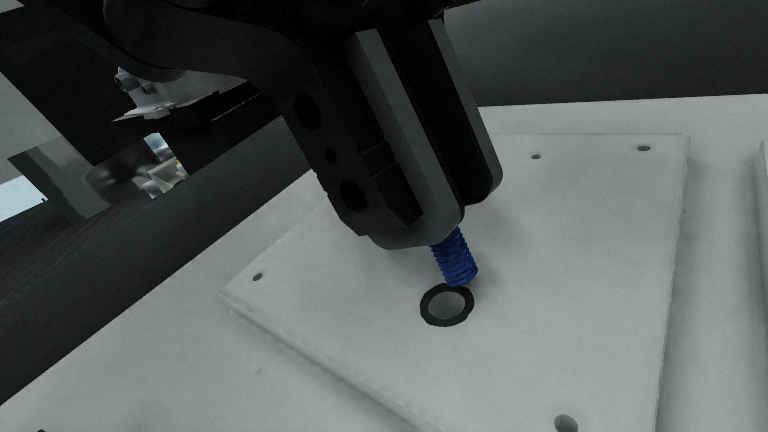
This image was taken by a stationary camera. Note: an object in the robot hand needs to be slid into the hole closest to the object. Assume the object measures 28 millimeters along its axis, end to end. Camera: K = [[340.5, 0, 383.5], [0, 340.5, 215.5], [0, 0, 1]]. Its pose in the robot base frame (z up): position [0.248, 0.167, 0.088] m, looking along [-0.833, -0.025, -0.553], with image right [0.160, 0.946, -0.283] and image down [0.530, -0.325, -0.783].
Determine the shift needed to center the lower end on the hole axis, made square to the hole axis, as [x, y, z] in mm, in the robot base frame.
[2.9, -5.8, 0.0]
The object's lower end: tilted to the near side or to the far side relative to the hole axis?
near side
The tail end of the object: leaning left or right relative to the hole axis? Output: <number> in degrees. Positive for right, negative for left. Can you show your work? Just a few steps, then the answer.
Lower end at [462, 277]
10 mm back along its center line: [445, 240]
If it were straight, that would be at [455, 245]
The difference has a component of 8.5 px left
At about 4.51 px/mm, that's 8.5 / 4.51 = 1.9 mm
Its tail end leans asin(1.9 / 10) = 11° that way, so its lower end points right
So: -11
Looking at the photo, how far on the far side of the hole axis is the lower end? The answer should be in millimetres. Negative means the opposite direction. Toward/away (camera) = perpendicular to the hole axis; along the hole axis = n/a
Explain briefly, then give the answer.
Lower end at [462, 277], hole at [446, 303]
Gap along the axis ≈ 3.5 mm
Pushed straight in, it lands at [464, 287]
Its miss has a component of 12.2 px to the far side
Scale that way ≈ 3.31 px/mm
Offset = 12.2 / 3.31 = 3.7 mm
So: 3.7
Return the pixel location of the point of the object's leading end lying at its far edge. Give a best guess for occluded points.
[461, 269]
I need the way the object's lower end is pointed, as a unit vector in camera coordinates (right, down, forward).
[0.45, 0.87, 0.19]
